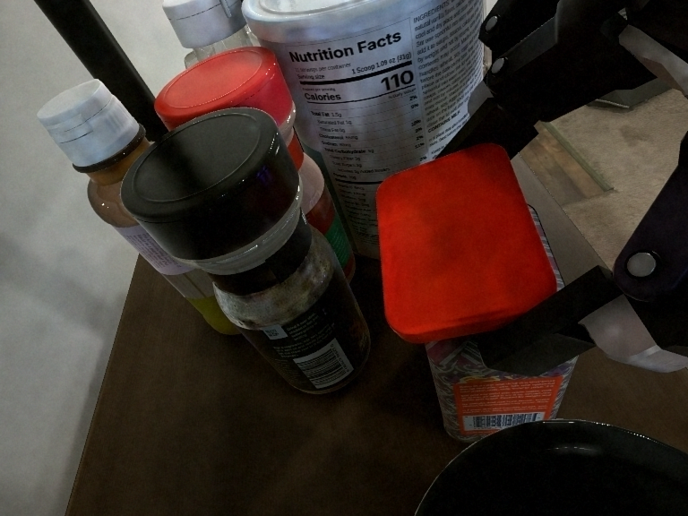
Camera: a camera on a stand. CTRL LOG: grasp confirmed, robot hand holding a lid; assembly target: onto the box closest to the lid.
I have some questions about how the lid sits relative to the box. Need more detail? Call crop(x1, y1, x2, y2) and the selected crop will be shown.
crop(240, 120, 590, 470)
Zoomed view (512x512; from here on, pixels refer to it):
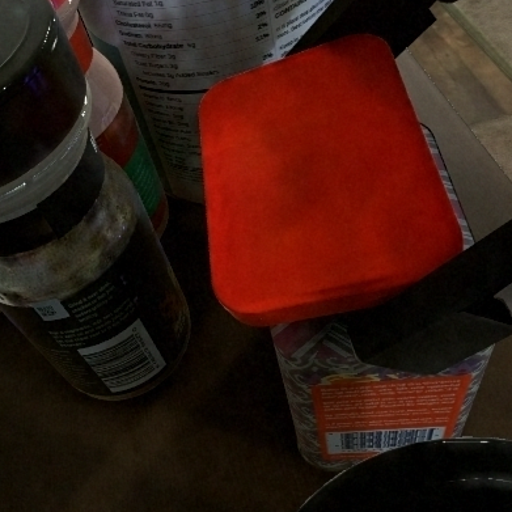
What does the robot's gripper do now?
Swing the lid's back end 9 degrees right and 5 degrees away from the camera, pivoting on its leading end. Move the lid 8.9 mm right. Then guide it straight on.
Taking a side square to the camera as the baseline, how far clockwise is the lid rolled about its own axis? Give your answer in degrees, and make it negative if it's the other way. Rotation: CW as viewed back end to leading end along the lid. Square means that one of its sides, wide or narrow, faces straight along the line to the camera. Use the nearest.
7
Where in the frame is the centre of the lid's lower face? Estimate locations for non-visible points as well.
(313, 177)
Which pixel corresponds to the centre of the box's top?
(358, 224)
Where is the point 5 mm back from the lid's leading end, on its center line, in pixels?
(307, 163)
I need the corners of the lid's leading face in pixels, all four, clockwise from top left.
(206, 106), (384, 45), (477, 287), (227, 335)
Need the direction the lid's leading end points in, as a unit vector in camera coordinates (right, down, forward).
[0.43, 0.54, 0.73]
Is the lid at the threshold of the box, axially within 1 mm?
no
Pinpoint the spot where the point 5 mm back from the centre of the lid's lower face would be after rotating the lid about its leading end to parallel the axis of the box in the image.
(311, 161)
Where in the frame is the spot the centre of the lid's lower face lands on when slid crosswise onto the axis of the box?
(357, 176)
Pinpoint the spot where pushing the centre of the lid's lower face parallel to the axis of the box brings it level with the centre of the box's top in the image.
(317, 224)
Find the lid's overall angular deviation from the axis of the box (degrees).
11 degrees
